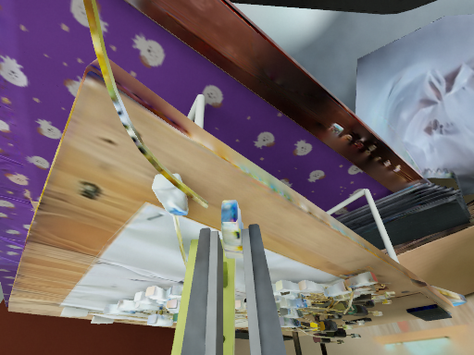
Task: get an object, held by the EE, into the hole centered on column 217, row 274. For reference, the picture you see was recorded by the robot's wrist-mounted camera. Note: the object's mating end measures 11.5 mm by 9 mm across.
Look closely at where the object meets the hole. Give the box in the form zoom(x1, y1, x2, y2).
zoom(200, 180, 340, 320)
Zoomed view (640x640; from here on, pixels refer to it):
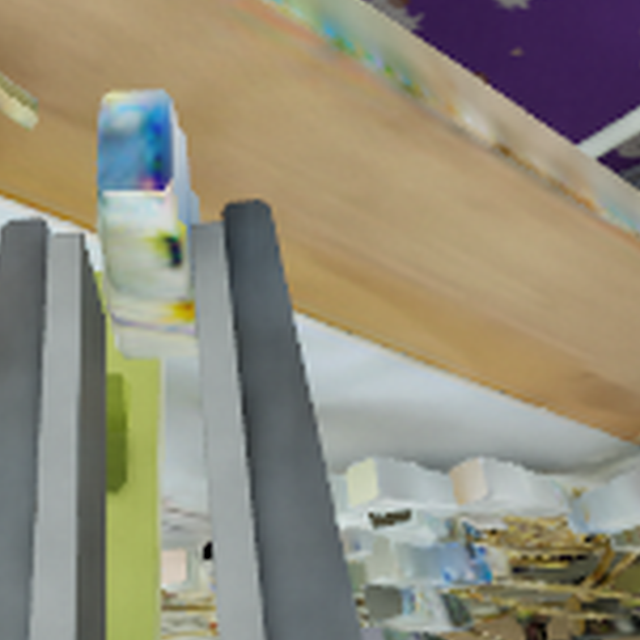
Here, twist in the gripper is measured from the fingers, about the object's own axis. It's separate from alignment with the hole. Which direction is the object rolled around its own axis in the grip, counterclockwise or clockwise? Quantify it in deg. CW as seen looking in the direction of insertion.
clockwise, 3°
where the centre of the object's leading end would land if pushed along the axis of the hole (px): (166, 450)
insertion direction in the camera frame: [0.01, 0.69, 0.72]
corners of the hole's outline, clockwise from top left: (38, 373), (131, 374), (126, 494), (25, 493)
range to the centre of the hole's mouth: 14.8 cm
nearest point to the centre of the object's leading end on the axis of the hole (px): (49, 283)
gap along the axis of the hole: 44.2 mm
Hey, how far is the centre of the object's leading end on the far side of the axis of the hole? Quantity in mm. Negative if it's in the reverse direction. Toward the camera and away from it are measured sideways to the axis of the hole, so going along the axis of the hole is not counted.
-4.4
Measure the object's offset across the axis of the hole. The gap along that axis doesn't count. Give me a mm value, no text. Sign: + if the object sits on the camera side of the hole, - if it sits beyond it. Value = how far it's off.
4.4
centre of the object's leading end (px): (161, 305)
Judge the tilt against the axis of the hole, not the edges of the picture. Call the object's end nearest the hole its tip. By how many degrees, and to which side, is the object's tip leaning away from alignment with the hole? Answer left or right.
3 degrees, right
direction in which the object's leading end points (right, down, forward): [0.07, 0.68, 0.73]
